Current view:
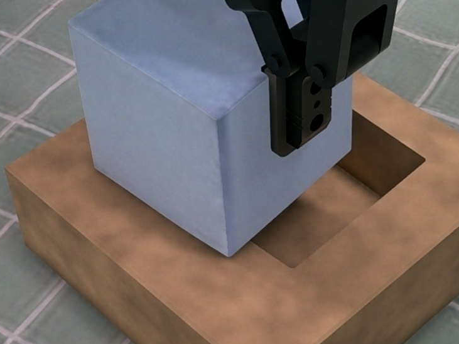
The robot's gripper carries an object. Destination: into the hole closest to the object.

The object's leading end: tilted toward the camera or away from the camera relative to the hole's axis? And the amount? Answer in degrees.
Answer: 1° away
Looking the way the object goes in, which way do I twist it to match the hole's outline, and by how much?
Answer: Clockwise, 3°
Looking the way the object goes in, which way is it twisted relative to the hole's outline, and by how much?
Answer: Counterclockwise, 3°
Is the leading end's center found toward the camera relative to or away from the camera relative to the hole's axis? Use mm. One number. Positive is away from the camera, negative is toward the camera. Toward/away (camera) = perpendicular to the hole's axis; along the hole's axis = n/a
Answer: 1.4
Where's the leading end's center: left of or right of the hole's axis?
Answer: left
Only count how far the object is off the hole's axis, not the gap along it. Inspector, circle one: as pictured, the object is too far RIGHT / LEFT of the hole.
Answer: Left
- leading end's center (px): (226, 157)
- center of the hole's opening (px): (290, 160)
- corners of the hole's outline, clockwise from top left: (147, 163), (291, 67), (434, 157), (289, 271)
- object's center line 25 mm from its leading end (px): (221, 109)
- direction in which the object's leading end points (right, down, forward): [0.06, 0.68, 0.73]
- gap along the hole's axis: 1.1 mm
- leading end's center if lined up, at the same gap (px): (290, 158)
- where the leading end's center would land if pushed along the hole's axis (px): (226, 159)
